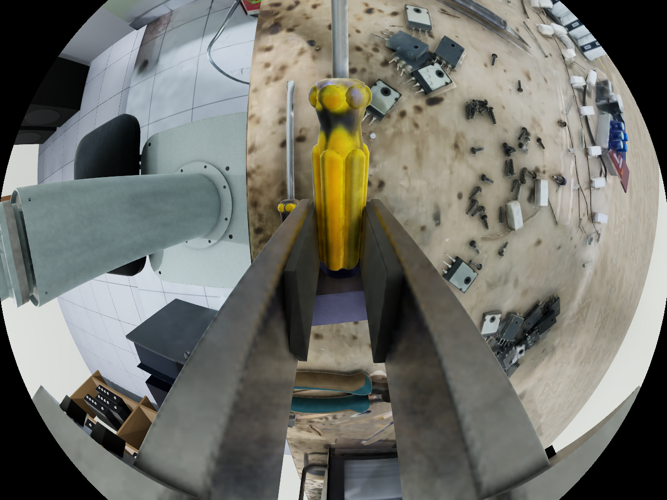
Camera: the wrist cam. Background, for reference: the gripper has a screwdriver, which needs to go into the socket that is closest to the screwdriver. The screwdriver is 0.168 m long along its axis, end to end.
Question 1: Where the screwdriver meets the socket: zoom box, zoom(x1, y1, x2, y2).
zoom(190, 130, 440, 380)
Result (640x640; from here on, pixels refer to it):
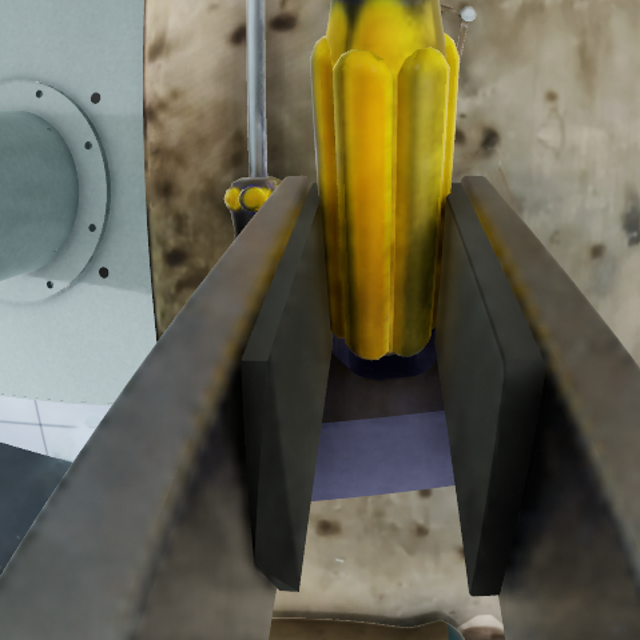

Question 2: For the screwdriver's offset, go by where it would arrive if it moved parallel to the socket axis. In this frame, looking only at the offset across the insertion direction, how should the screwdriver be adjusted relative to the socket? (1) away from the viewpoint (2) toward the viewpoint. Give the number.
1

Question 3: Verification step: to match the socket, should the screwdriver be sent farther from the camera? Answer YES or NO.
YES

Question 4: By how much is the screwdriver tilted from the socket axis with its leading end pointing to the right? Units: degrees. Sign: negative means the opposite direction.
-1

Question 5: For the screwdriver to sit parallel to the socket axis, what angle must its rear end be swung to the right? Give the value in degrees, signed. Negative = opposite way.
-1

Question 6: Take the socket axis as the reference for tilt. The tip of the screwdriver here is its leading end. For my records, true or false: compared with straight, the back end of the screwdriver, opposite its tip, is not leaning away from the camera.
True

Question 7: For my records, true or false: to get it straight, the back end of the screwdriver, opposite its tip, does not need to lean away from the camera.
False

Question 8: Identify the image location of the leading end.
[383, 331]

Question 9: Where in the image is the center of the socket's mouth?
[387, 341]

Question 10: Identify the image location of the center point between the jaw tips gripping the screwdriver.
[385, 267]

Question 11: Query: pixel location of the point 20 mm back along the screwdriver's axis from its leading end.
[384, 232]

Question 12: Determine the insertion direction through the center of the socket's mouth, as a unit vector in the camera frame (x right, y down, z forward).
[0.02, 0.81, 0.59]

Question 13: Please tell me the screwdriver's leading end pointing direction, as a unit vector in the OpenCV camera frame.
[0.01, 0.76, 0.65]

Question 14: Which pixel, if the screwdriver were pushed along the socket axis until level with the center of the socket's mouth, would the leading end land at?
[383, 347]

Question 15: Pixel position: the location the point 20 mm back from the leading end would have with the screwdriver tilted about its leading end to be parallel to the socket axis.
[382, 226]
